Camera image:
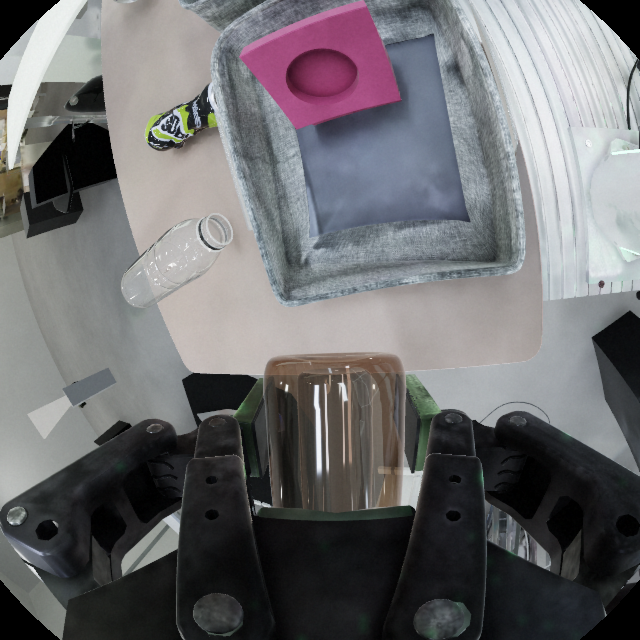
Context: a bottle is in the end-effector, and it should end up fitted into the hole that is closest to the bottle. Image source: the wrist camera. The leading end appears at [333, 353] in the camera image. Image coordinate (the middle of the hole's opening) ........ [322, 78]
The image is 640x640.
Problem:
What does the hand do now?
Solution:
Tilt the bottle's rear end 7° toward the camera, pivoting on its leading end. Shift the bottle 3.2 mm left and 10.8 mm away from the camera. Then push it straight in.

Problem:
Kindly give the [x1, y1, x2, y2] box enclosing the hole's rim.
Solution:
[285, 48, 358, 105]

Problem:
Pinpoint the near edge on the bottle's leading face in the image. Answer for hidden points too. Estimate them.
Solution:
[335, 355]

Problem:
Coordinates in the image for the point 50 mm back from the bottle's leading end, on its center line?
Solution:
[336, 478]

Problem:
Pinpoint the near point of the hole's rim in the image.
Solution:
[321, 48]

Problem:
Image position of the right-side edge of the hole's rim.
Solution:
[358, 78]

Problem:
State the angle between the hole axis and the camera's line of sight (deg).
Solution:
29°

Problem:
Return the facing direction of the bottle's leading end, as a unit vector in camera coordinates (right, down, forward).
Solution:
[-0.03, -0.99, 0.10]

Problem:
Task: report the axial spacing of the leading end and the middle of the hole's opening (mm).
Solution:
197.7 mm

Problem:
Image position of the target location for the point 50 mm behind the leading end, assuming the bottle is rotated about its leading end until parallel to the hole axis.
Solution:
[333, 483]

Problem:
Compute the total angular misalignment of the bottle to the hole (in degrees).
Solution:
7°
